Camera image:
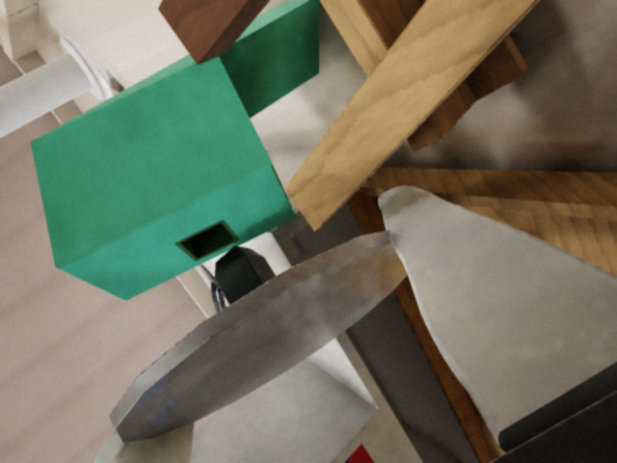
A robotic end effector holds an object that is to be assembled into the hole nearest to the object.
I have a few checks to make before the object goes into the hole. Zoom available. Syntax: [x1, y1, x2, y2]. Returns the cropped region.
[160, 190, 360, 390]
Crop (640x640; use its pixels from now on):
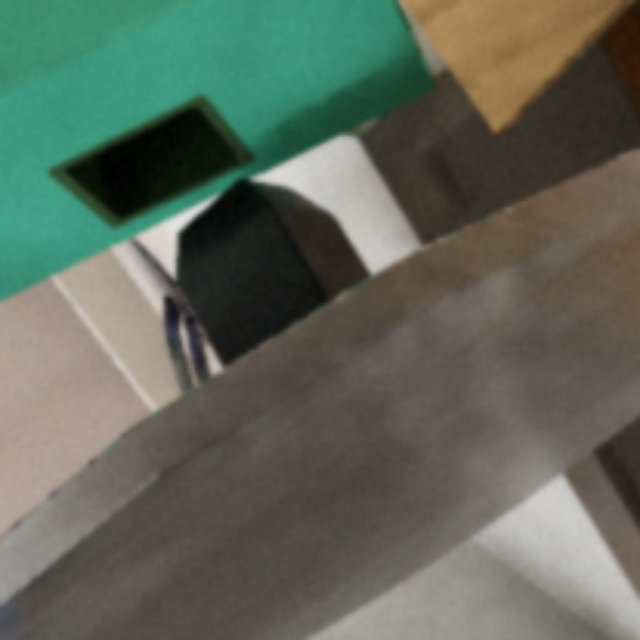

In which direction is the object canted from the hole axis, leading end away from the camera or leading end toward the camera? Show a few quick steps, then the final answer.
If it were straight, the object would be seen about 63° from end-on
It's seen about 67° from end-on
Its tail end leans 67 - 63 = 4° away from the camera, so its leading end points toward the camera
Answer: toward

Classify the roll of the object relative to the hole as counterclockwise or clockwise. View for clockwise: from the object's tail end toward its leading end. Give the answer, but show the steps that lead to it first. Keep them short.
Across its leading end, its midline runs from [195, 239] to [269, 176]
Matched to the hole, that would run from [188, 237] to [276, 179]
So it's rolled about 19° counterclockwise
Answer: counterclockwise

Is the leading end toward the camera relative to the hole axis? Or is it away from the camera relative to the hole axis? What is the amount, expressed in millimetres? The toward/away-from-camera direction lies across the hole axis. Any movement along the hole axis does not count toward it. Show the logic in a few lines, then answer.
Leading end at [232, 208], hole at [156, 165]
Gap along the axis ≈ 3.2 mm
Pushed straight in, it lands at [218, 174]
Its miss has a component of 31.1 px away from the camera
Scale that way ≈ 6.22 px/mm
Offset = 31.1 / 6.22 = 5.0 mm
Answer: 5.0 mm away

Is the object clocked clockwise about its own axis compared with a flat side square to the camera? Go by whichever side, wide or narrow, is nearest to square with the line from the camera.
no

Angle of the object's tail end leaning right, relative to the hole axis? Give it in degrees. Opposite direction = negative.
8
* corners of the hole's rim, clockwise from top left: [62, 170], [196, 105], [242, 160], [120, 220]
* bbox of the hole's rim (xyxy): [62, 105, 242, 220]
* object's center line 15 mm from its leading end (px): [328, 368]
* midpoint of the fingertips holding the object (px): [395, 364]
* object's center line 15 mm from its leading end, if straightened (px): [300, 378]
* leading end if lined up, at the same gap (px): [170, 200]
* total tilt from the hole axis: 9°
